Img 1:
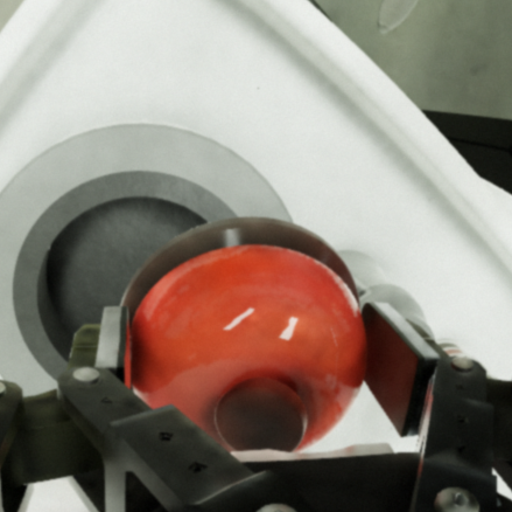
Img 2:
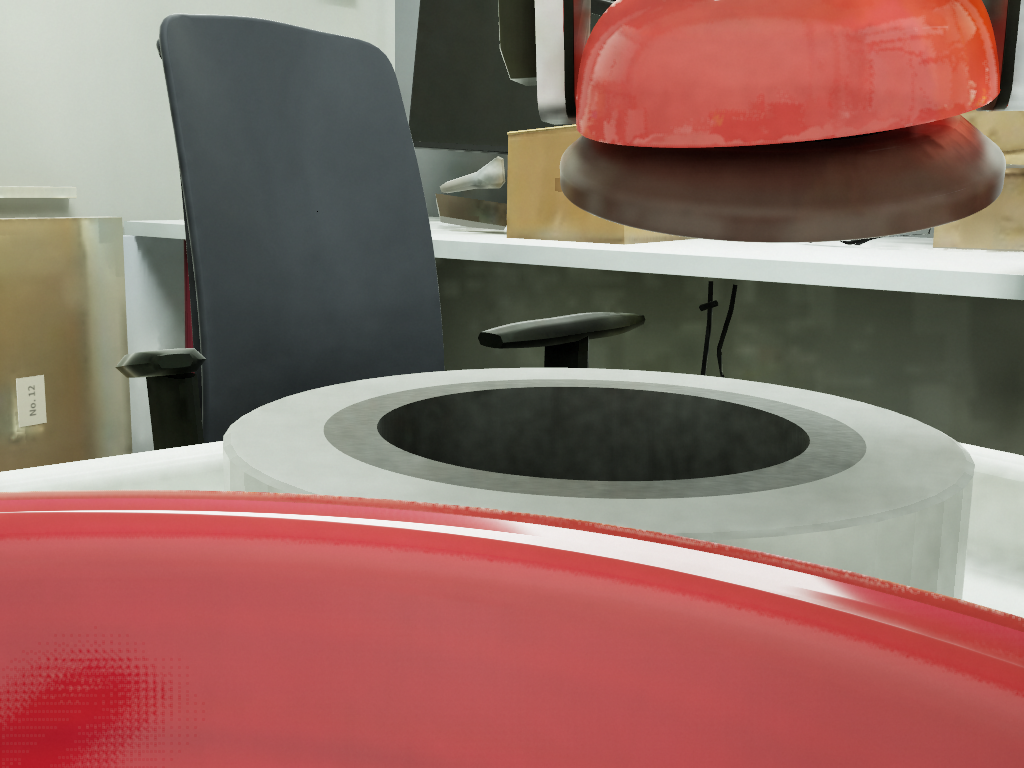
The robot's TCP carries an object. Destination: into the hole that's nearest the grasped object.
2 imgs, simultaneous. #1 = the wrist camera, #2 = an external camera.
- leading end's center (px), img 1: [239, 325]
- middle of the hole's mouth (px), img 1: [138, 298]
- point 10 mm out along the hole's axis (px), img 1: [139, 307]
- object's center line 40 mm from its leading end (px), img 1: [261, 424]
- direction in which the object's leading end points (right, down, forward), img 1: [0.02, -0.52, 0.86]
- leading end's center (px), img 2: [772, 177]
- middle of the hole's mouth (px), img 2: [590, 425]
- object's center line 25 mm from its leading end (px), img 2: [779, 24]
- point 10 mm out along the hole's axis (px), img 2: [592, 369]
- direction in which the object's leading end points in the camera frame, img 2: [0.05, 0.91, 0.42]
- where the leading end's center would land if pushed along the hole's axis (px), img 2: [758, 427]
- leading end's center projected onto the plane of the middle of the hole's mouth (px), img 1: [218, 280]
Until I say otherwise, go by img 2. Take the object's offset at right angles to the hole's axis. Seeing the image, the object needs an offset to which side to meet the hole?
The left
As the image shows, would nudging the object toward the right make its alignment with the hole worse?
Yes
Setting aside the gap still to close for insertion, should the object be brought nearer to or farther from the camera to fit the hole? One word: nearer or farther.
nearer
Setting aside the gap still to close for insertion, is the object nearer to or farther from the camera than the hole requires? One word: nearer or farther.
farther
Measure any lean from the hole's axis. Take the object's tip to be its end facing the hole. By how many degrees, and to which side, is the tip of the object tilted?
1.8° to the right
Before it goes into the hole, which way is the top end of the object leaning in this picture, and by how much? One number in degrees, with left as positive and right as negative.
1.8°
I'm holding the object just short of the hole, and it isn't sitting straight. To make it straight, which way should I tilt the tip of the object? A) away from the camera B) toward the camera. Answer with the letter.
B
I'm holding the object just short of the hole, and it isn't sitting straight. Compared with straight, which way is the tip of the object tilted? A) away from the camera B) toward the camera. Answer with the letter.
A
